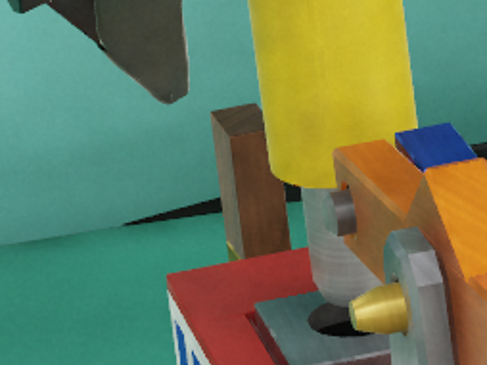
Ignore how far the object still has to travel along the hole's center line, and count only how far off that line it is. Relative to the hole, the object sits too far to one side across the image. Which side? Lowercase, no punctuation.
right
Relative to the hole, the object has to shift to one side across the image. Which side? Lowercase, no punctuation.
left
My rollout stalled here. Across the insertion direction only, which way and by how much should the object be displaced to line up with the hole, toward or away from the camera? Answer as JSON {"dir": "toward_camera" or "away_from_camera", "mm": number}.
{"dir": "toward_camera", "mm": 4}
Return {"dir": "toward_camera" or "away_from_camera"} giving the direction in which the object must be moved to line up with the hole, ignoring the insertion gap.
{"dir": "toward_camera"}
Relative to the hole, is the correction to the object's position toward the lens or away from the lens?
Toward the lens
